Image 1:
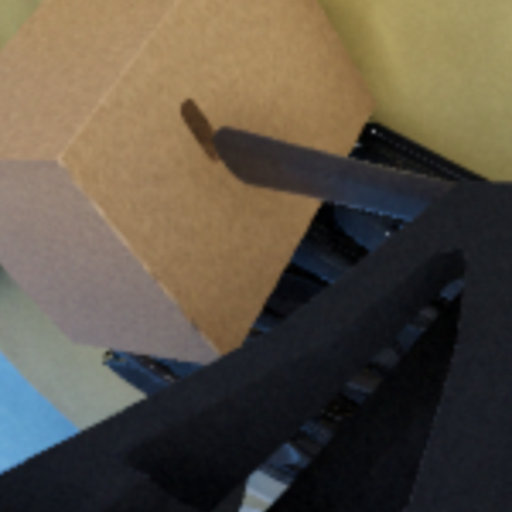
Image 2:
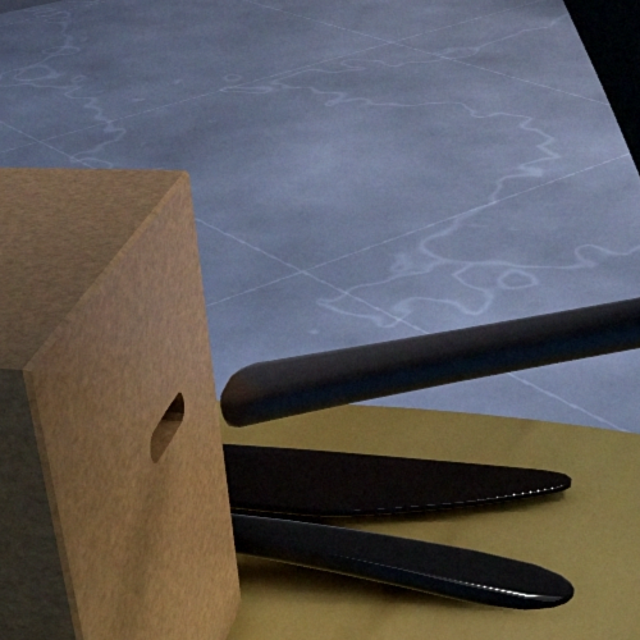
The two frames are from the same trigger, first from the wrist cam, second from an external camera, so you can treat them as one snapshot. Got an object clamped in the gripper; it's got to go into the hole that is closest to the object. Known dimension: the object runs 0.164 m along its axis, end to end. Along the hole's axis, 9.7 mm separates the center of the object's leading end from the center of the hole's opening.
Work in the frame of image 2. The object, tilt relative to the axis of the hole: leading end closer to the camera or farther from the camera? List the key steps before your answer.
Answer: If it were straight, the object would be seen about 73° from end-on
It's seen about 67° from end-on
Its back end leans 73 - 67 = 6° closer to the camera, so its leading end points farther from the camera
So: Farther
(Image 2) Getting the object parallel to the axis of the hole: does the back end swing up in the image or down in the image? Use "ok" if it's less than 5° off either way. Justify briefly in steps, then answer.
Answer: Leading end at [230, 397]
30 mm back along its center line: [449, 358]
If it were straight, that would be at [457, 408]
The difference has a component of 49.5 px up in the image
At about 7.97 px/mm, that's 49.5 / 7.97 = 6.2 mm
Its back end leans asin(6.2 / 30) = 12° that way, so its leading end points down in the image
So: Down
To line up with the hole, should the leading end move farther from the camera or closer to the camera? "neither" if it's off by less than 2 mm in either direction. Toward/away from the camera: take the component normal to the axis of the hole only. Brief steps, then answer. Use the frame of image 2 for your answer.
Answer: Image 2: leading end at [230, 397], hole at [167, 427]
Image 1: leading end at [229, 154], hole at [202, 131]
Let g be the gap along the axis, d the offset away from image 2's camera, and s the offset downward in image 2
s ≈ -4.4 mm
In image 2 it looks 8.0 mm out along the axis: 0.95 g + 0.32 d = 8.0
In image 1 it looks 4.3 mm across the axis (down is positive): -0.98 d - 0.22 s = 4.3
Solving: g = 9.6 mm, d = -3.4 mm
So: Farther
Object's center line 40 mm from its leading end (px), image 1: [387, 192]
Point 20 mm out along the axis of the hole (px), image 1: [284, 127]
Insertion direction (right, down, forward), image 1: [-0.77, 0.09, 0.63]
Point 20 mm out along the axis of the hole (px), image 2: [311, 435]
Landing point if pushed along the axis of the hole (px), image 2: [160, 394]
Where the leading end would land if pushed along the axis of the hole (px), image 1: [190, 154]
